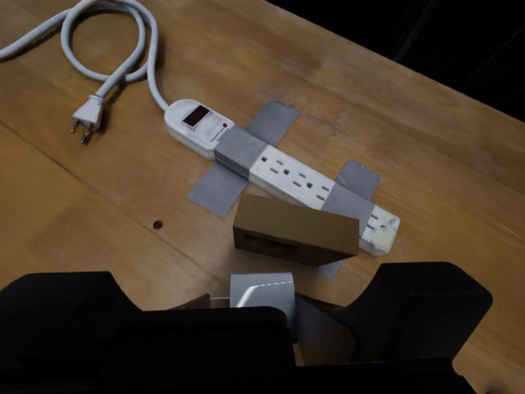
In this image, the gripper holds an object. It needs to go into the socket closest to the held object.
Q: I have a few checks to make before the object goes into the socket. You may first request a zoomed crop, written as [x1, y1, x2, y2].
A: [190, 190, 310, 310]
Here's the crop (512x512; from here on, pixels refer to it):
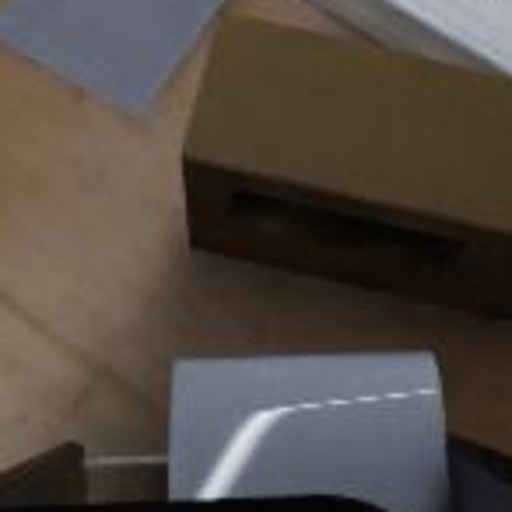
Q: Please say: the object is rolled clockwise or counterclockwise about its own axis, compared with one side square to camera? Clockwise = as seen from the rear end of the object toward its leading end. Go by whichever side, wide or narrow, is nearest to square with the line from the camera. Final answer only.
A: clockwise
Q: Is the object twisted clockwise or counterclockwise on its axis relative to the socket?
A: counterclockwise
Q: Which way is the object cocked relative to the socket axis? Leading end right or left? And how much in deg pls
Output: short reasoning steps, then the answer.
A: Leading end at (302, 357)
10 mm back along its center line: (304, 421)
If it were straight, that would be at (289, 420)
The difference has a component of 14.6 px right
At about 6.11 px/mm, that's 14.6 / 6.11 = 2.4 mm
Its rear end leans asin(2.4 / 10) = 14° that way, so its leading end points left
=> 14 degrees left
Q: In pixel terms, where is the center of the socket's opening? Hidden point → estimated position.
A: (341, 231)
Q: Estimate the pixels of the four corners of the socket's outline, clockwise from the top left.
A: (231, 188), (471, 243), (434, 268), (228, 221)
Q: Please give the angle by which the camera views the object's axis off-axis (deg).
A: 87
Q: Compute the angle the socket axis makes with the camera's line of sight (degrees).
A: 78
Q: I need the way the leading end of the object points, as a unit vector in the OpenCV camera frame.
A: [-0.04, -0.92, 0.40]
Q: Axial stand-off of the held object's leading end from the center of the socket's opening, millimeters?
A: 23.5 mm
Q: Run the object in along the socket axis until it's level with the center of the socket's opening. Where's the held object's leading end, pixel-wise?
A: (329, 222)
